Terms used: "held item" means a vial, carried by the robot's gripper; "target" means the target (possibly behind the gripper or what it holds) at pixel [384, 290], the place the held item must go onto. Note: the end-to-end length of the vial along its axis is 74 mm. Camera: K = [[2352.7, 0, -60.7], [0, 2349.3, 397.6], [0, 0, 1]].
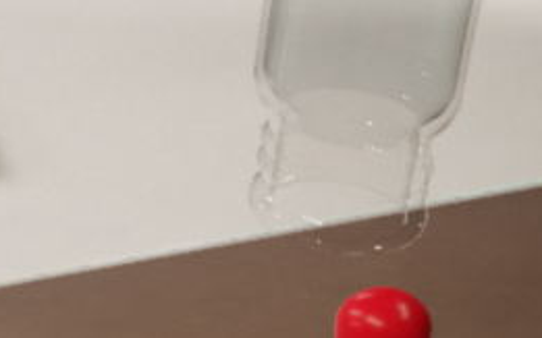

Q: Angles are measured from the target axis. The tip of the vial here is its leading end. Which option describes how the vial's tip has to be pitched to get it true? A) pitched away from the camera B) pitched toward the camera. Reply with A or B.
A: B

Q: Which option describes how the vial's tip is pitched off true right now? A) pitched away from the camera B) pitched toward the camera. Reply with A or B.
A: A

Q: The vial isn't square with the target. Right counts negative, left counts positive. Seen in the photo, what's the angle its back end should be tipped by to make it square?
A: 7°

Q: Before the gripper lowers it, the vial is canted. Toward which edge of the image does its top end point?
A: Right

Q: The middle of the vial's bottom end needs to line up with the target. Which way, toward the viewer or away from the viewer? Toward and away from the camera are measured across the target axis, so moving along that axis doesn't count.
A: away

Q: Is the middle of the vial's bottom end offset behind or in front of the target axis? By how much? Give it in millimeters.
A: 2.8 mm in front

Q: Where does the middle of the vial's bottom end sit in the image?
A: (335, 215)

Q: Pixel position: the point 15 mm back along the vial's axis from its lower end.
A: (353, 111)

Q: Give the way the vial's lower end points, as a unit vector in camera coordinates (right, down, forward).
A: [-0.07, 0.85, 0.53]

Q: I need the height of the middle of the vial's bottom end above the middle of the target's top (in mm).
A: 11.1

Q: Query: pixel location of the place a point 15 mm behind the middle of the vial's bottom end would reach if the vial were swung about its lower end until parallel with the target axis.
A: (338, 103)

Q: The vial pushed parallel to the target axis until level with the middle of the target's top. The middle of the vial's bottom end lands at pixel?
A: (332, 295)
